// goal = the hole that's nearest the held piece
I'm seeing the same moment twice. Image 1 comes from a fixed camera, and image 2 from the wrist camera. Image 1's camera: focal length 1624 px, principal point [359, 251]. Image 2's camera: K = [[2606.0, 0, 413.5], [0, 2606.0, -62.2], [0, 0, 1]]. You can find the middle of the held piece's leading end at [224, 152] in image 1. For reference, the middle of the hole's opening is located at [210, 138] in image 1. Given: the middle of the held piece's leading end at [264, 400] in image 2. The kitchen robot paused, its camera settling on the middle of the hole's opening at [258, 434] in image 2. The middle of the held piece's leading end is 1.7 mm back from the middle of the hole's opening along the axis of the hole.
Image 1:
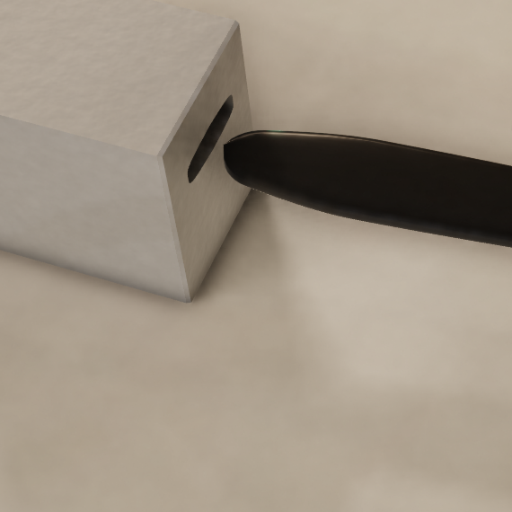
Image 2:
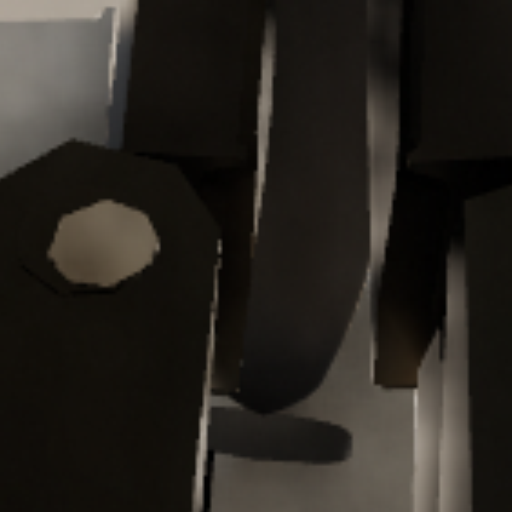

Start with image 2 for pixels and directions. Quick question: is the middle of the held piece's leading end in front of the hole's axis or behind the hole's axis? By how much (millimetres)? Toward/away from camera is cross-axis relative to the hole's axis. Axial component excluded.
behind, 1.9 mm

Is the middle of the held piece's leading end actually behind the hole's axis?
yes

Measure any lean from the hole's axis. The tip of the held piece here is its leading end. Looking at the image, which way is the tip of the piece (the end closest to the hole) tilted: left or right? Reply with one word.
right

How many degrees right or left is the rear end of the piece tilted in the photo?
6° left.
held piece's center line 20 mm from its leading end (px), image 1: [374, 179]
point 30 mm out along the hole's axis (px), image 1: [432, 195]
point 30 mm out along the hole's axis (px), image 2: [327, 190]
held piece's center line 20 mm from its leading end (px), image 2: [281, 237]
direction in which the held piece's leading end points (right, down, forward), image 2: [-0.10, 0.70, 0.70]
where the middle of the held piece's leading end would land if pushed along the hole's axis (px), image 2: [261, 413]
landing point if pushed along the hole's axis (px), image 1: [212, 149]
